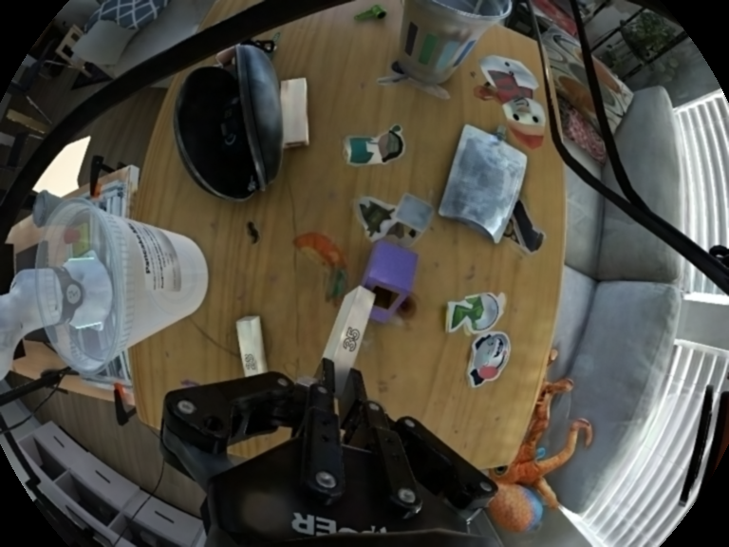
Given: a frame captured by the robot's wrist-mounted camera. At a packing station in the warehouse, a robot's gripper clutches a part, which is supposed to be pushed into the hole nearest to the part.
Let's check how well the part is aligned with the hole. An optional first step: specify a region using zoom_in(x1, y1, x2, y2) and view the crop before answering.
zoom_in(280, 270, 410, 400)
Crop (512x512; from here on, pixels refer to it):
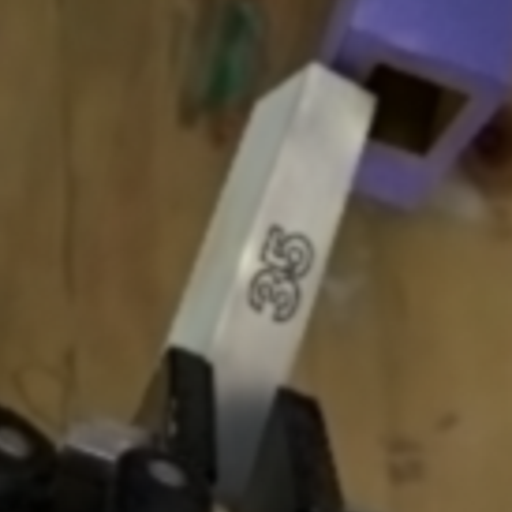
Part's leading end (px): (315, 99)
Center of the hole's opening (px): (402, 112)
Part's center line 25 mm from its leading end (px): (273, 220)
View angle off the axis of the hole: 61°
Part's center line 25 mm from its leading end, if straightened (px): (275, 221)
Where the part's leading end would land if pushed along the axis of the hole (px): (319, 86)

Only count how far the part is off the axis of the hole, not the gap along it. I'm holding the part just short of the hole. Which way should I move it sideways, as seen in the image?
Right.

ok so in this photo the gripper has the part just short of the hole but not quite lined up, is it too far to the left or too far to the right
too far to the left

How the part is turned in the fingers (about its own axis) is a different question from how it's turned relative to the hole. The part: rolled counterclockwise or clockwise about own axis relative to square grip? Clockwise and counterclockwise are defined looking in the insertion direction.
Clockwise

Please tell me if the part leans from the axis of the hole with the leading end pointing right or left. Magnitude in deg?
1° right

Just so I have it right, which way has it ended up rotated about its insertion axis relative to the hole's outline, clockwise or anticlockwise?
Clockwise

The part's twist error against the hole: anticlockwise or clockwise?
The twist error is clockwise.
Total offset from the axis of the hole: 16.0 mm
